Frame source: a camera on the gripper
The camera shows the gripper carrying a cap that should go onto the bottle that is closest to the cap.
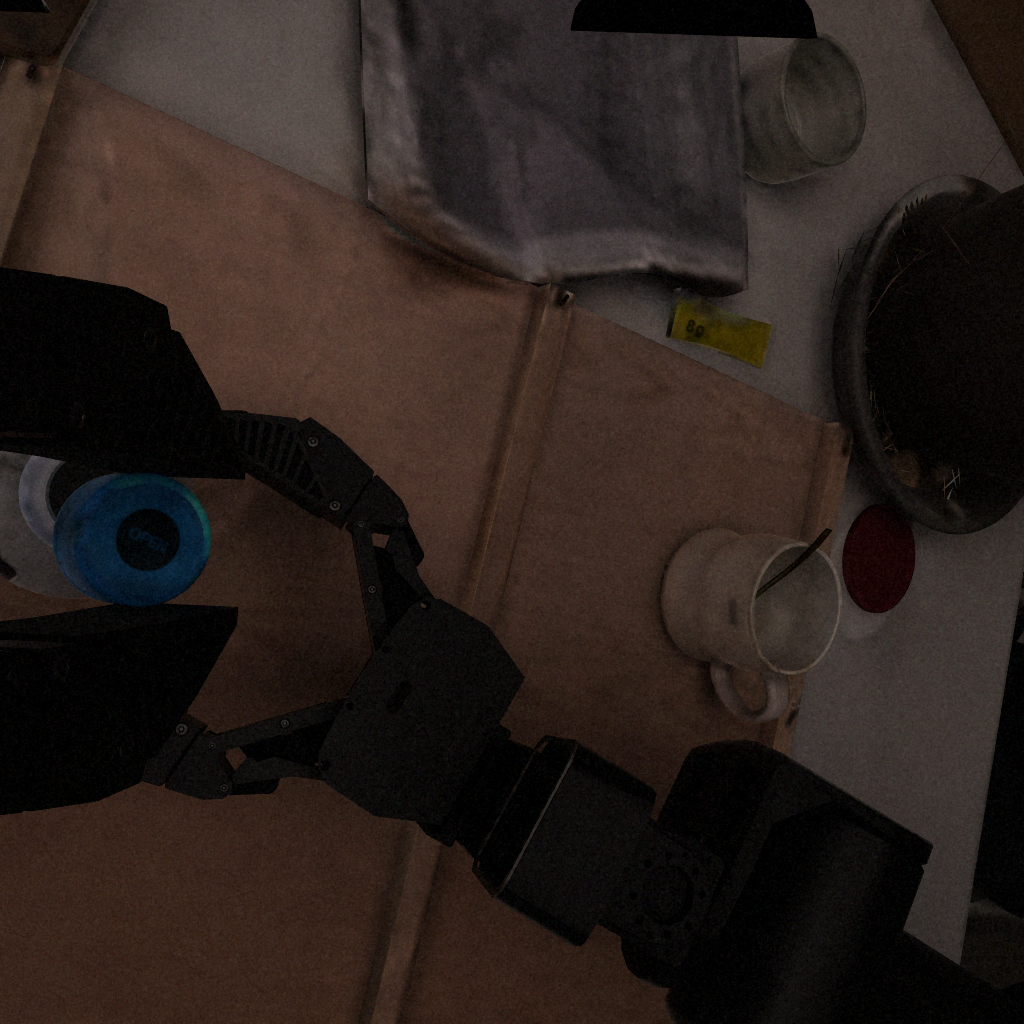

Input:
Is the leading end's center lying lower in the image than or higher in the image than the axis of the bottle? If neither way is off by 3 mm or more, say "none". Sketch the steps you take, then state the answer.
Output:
Leading end at (123, 538), bottle at (98, 495)
Gap along the axis ≈ 10.9 mm
Pushed straight on, it lands at (117, 535)
Its miss has a component of 40.2 px down in the image
Scale that way ≈ 4.03 px/mm
Offset = 40.2 / 4.03 = 10.0 mm
Answer: Lower
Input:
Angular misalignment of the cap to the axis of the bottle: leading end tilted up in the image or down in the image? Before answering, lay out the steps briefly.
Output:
Leading end at (123, 538)
10 mm back along its center line: (137, 539)
If it were straight, that would be at (129, 541)
The difference has a component of 1.6 px up in the image
At about 4.35 px/mm, that's 1.6 / 4.35 = 0.4 mm
Its tail end leans asin(0.4 / 10) = 2° that way, so its leading end points down in the image
Answer: Down
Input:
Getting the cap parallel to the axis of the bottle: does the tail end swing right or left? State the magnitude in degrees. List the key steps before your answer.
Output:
Leading end at (123, 538)
10 mm back along its center line: (137, 539)
If it were straight, that would be at (129, 541)
The difference has a component of 8.8 px right
At about 4.72 px/mm, that's 8.8 / 4.72 = 1.9 mm
Its tail end leans asin(1.9 / 10) = 11° that way, so its leading end points left
Answer: Left, 11 degrees
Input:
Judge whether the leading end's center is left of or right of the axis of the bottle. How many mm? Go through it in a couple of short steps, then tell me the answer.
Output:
Leading end at (123, 538), bottle at (98, 495)
Gap along the axis ≈ 10.9 mm
Pushed straight on, it lands at (117, 535)
Its miss has a component of 17.8 px right
Scale that way ≈ 4.43 px/mm
Offset = 17.8 / 4.43 = 4.0 mm
Answer: Right, 4.0 mm
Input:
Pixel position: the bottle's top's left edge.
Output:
(40, 496)
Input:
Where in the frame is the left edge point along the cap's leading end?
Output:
(51, 541)
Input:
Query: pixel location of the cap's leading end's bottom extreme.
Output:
(125, 602)
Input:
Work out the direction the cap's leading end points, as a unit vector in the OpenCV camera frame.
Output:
[-0.67, 0.00, 0.74]
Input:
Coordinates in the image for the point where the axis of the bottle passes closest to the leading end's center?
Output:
(103, 496)
